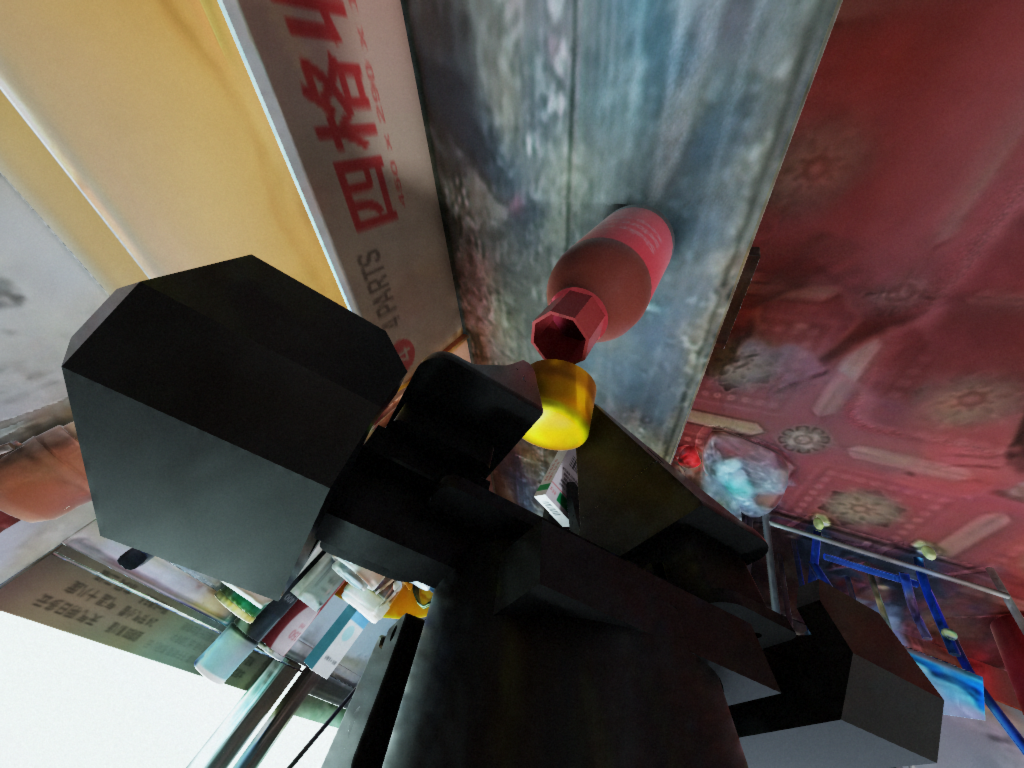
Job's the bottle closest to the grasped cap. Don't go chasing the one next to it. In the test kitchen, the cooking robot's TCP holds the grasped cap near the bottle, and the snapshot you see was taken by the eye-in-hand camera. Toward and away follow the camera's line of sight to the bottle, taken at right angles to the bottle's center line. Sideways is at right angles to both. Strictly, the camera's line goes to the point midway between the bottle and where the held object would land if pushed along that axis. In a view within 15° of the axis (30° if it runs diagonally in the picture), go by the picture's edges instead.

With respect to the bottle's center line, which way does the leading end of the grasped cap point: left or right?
left
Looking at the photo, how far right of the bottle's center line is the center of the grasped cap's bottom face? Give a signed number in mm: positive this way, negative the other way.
11.5
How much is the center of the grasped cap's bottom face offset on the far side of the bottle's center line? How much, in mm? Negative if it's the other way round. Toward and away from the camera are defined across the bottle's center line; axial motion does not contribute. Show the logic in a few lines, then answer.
Leading end at [559, 383], bottle at [558, 340]
Gap along the axis ≈ 7.5 mm
Pushed straight on, it lands at [565, 374]
Its miss has a component of 23.1 px away from the camera
Scale that way ≈ 1.69 px/mm
Offset = 23.1 / 1.69 = 13.7 mm
Answer: 13.7
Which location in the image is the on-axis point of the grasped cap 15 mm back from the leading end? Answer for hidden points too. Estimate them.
[552, 408]
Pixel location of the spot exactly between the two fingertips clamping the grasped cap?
[558, 390]
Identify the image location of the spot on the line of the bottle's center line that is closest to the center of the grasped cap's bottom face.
[551, 349]
